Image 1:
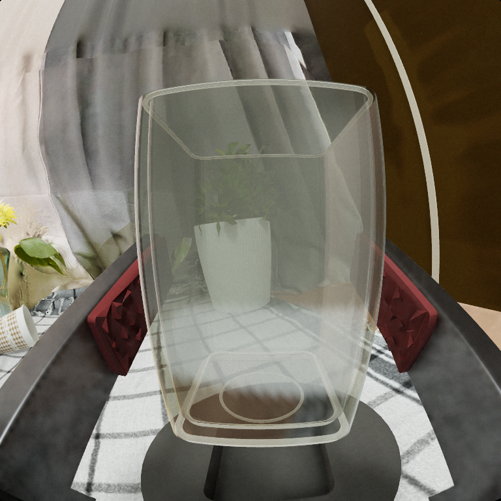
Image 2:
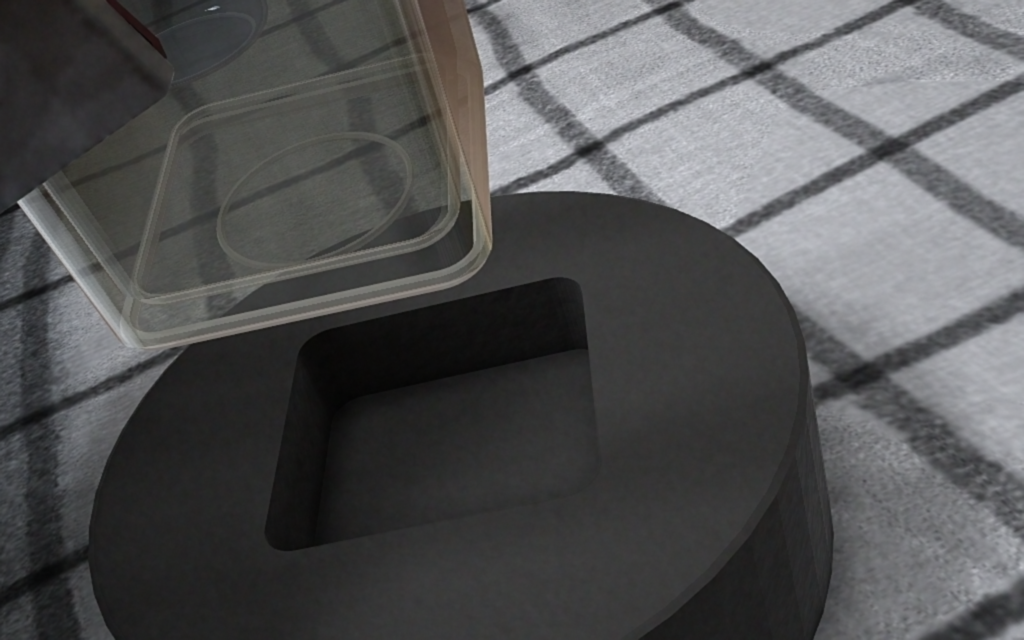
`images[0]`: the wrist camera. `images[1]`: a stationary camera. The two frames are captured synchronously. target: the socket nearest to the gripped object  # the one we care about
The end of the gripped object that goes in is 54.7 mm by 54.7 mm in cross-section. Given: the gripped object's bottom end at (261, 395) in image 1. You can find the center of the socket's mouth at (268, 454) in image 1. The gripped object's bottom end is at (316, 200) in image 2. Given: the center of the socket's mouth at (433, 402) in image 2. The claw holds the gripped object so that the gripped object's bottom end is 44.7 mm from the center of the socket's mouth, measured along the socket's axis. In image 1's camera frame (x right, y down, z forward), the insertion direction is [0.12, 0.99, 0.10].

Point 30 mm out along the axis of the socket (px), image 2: (375, 266)
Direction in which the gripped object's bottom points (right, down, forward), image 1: [0.02, 1.00, 0.08]
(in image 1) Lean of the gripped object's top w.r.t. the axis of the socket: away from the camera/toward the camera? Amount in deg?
Away, 1°
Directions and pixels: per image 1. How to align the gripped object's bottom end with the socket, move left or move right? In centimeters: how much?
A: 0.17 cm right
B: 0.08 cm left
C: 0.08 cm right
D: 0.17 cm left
B
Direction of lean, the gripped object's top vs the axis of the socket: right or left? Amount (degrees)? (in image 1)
Right, 6°
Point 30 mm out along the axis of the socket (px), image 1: (262, 414)
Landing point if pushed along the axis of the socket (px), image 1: (270, 460)
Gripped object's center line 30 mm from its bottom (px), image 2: (237, 28)
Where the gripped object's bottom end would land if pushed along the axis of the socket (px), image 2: (410, 411)
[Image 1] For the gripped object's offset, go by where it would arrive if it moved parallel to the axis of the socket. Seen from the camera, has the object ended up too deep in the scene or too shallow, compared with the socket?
Too shallow
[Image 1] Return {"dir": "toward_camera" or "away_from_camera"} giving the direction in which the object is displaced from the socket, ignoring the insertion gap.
{"dir": "toward_camera"}
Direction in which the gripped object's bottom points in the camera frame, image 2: [0.24, 0.69, 0.68]
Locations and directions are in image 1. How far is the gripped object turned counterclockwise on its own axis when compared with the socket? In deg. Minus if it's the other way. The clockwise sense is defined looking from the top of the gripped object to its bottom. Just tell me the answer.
0
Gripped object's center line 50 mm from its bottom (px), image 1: (261, 262)
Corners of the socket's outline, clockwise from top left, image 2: (301, 335), (580, 271), (603, 488), (259, 557)
